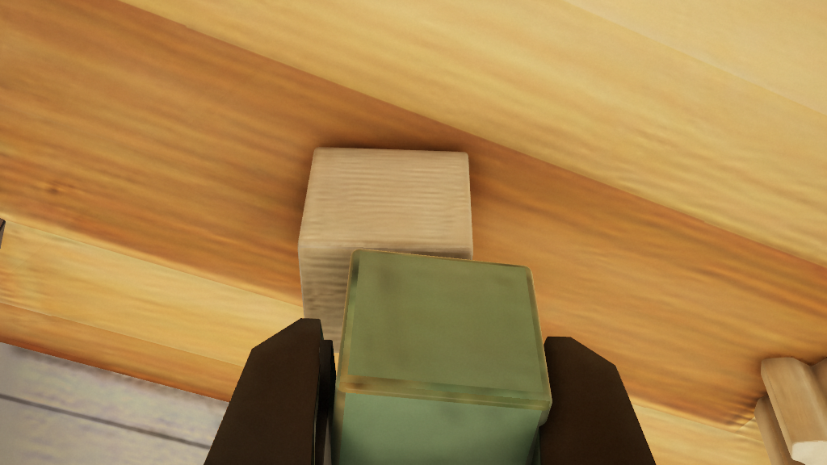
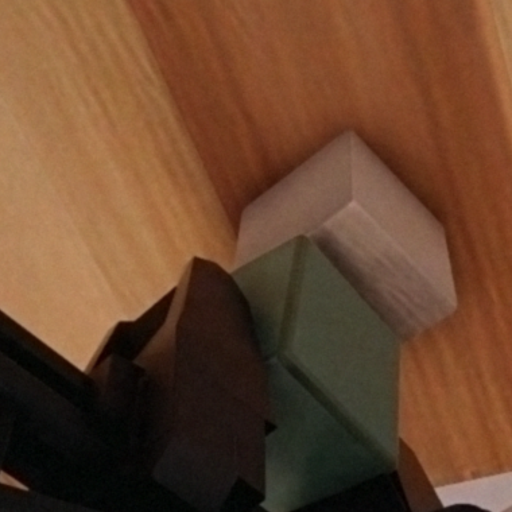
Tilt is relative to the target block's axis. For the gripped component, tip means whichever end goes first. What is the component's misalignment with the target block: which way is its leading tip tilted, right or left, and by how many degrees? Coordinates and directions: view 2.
Right, 4 degrees

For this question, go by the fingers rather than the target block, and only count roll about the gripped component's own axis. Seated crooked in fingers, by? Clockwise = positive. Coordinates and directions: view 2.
+5°

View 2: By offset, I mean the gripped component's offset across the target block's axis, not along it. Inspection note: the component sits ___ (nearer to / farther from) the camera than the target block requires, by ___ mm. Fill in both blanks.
Nearer to, 1.7 mm

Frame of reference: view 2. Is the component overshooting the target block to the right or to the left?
left

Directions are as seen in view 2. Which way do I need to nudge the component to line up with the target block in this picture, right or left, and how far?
Right, 10.3 mm

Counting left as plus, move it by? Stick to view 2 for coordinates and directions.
-10.3 mm

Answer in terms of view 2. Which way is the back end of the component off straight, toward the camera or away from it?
Away from the camera, by 4°.

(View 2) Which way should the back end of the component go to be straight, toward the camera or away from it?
Toward the camera, by 4°.

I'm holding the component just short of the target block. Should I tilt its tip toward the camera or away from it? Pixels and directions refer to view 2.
Away from the camera.

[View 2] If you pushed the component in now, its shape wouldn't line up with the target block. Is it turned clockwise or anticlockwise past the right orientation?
It's turned clockwise past it.

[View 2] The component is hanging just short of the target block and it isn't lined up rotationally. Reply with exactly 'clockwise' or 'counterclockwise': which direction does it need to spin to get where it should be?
counterclockwise

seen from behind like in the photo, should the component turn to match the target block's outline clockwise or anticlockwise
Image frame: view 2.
anticlockwise
